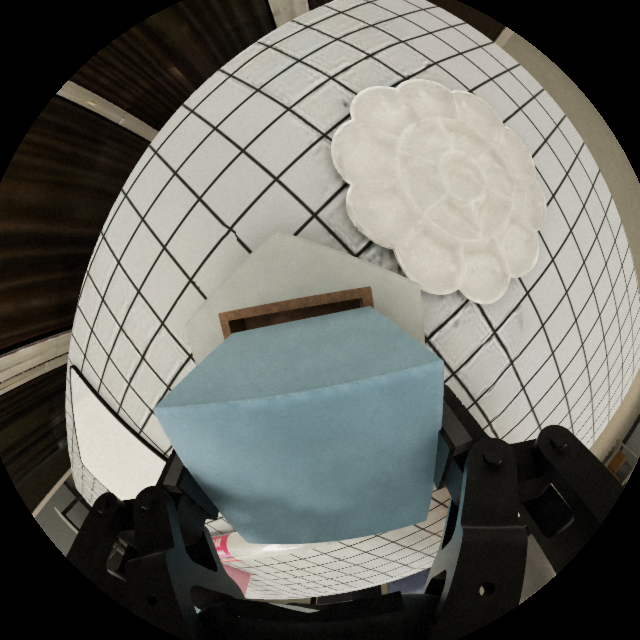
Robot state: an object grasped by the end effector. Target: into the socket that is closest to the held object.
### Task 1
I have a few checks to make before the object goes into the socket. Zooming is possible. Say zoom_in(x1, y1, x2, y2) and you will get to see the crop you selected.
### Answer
zoom_in(100, 220, 440, 560)
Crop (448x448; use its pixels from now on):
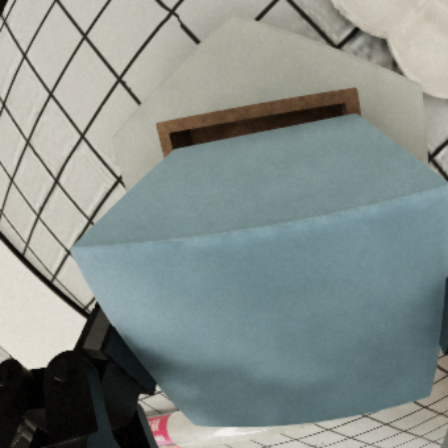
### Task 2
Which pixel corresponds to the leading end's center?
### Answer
(282, 214)
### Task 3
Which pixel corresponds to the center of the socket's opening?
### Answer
(269, 203)
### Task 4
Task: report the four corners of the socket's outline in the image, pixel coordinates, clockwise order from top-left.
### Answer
(167, 133), (346, 102), (365, 262), (211, 277)
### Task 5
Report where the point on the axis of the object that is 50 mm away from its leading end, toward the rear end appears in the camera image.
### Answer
(284, 300)
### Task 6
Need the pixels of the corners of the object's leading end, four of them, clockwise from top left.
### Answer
(173, 148), (357, 112), (374, 264), (222, 290)
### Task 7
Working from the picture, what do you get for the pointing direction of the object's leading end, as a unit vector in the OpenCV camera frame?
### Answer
[-0.03, -0.22, 0.97]
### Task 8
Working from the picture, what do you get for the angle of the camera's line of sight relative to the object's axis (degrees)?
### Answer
28°
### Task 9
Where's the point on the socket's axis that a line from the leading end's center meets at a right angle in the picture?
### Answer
(267, 209)
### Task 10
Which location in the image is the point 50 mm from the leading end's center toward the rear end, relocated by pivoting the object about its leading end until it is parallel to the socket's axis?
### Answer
(265, 297)
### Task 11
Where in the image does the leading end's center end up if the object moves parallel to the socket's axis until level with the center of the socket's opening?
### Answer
(283, 208)
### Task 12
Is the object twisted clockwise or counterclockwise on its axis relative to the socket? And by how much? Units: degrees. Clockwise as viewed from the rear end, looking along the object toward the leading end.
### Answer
Counterclockwise, 1°
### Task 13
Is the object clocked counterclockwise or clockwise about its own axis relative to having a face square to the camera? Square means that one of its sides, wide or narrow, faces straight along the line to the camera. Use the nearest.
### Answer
Counterclockwise
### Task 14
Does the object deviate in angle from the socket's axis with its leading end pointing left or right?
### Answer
Left
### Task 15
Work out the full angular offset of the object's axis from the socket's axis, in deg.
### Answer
6°
